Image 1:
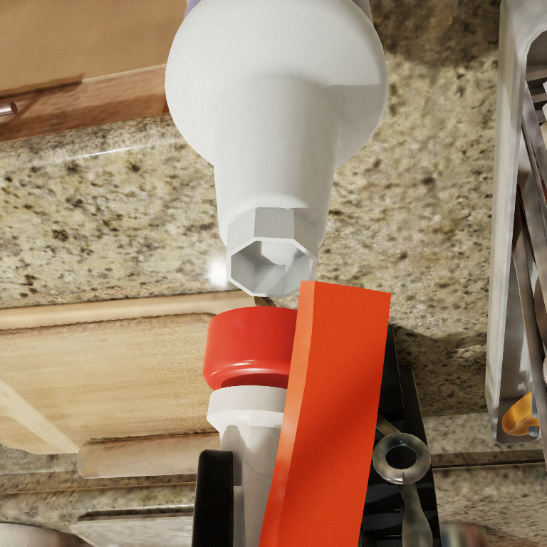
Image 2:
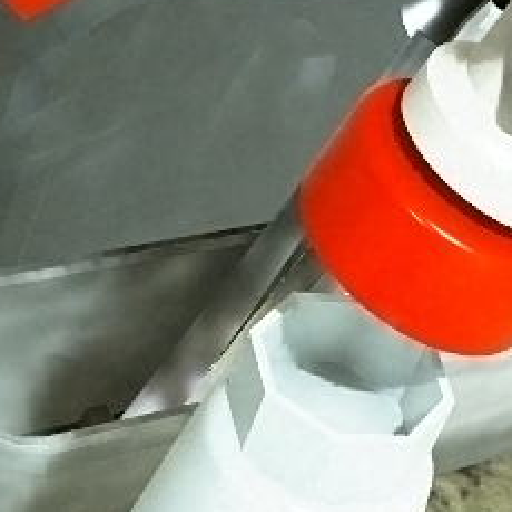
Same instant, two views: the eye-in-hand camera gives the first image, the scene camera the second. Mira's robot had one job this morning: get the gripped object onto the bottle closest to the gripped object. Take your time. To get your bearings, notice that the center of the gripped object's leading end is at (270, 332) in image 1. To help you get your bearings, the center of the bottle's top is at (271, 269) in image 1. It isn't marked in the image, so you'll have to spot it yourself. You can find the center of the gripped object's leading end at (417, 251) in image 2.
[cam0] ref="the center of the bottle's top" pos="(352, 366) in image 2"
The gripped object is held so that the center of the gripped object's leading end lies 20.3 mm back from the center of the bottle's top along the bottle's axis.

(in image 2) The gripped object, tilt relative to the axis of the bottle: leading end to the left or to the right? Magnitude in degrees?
11.3 deg left

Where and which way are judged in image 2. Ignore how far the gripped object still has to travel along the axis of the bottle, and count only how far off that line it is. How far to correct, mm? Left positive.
1 mm

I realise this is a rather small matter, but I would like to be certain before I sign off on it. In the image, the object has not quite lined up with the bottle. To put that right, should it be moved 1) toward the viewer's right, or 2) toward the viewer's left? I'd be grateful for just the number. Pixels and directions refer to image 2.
2

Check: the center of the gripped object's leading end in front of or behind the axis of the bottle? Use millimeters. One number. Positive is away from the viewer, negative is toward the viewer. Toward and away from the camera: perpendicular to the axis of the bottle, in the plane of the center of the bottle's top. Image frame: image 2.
1

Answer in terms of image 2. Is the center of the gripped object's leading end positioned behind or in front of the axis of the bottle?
Behind

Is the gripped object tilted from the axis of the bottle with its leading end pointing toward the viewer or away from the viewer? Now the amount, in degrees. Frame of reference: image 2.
5.3 deg toward

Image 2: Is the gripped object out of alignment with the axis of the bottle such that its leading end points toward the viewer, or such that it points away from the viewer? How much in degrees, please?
5.3 deg toward

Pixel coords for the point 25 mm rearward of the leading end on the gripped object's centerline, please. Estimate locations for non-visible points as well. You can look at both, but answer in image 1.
(264, 428)

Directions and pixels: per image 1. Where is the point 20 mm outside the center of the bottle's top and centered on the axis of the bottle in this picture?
(269, 327)

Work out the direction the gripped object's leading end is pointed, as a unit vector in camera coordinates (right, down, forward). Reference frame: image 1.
[0.05, -0.88, 0.47]

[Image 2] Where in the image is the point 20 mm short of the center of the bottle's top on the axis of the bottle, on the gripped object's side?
(403, 254)

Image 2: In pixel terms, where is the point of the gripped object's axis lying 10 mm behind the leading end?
(461, 195)

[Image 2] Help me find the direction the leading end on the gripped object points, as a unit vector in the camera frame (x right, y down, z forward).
[-0.53, 0.64, 0.56]

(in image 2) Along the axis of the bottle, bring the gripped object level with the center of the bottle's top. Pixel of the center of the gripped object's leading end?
(366, 364)

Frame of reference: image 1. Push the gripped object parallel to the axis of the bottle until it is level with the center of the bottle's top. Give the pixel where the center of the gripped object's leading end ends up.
(272, 273)
